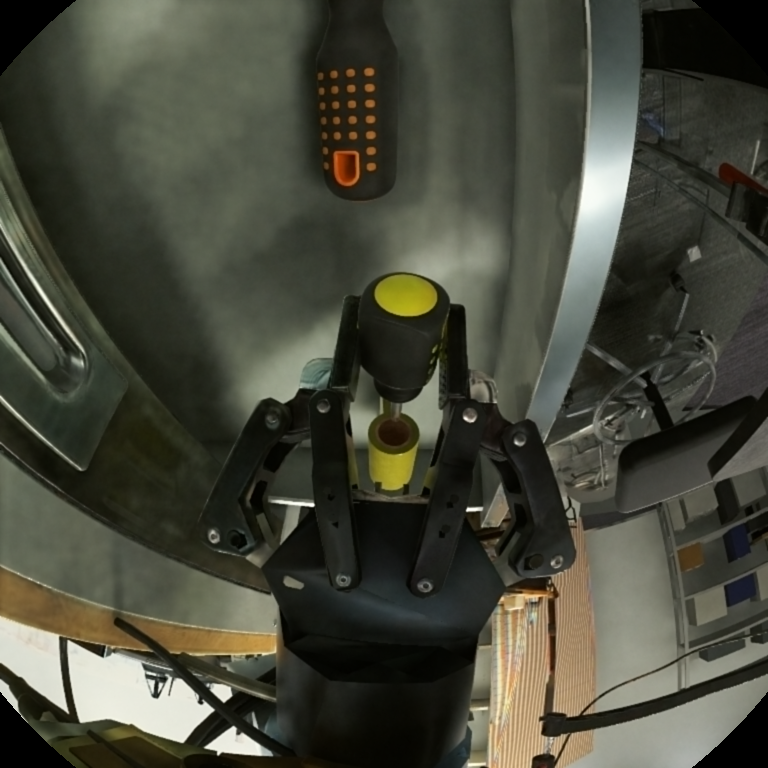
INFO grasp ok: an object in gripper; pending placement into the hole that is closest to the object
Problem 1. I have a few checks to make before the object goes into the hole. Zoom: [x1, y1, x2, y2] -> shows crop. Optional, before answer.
[340, 340, 480, 480]
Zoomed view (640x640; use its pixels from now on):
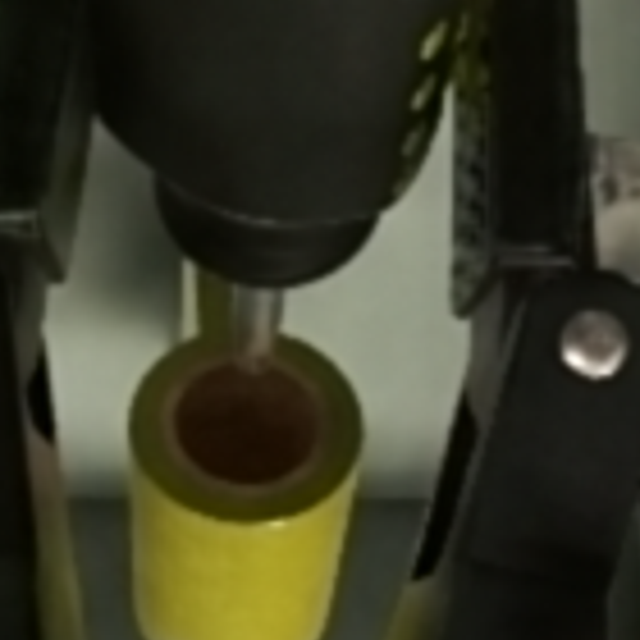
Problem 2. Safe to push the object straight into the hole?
Not yet. Swing the object's tail end 8.3° away from the viewer, pivoting on its leading end. Then push it straight in.
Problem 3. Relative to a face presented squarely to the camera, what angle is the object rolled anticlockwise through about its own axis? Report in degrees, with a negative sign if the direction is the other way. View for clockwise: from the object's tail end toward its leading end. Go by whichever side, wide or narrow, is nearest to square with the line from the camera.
-4.0
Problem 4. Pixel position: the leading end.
x=251, y=370
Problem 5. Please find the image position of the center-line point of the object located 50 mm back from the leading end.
x=270, y=152
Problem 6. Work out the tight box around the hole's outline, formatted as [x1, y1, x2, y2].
[174, 362, 318, 484]
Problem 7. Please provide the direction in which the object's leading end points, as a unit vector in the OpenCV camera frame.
[-0.01, 0.53, 0.85]
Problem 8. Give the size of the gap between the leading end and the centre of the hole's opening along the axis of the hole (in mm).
13.2 mm
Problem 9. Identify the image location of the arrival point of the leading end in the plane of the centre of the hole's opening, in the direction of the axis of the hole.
x=247, y=424
